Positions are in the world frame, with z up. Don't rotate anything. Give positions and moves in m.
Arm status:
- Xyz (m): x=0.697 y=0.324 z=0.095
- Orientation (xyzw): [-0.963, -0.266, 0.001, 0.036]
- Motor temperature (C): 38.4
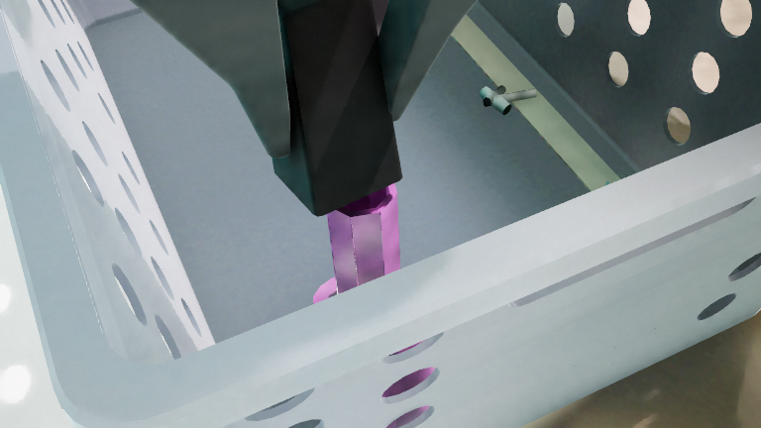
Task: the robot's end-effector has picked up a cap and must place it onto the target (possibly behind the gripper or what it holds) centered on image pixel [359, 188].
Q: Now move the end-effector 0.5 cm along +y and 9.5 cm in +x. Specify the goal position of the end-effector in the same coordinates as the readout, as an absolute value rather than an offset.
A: x=0.792 y=0.329 z=0.095

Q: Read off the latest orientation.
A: [-0.963, -0.266, 0.001, 0.036]

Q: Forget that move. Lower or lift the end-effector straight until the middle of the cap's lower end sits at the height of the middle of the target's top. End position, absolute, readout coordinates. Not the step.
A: x=0.697 y=0.324 z=0.092
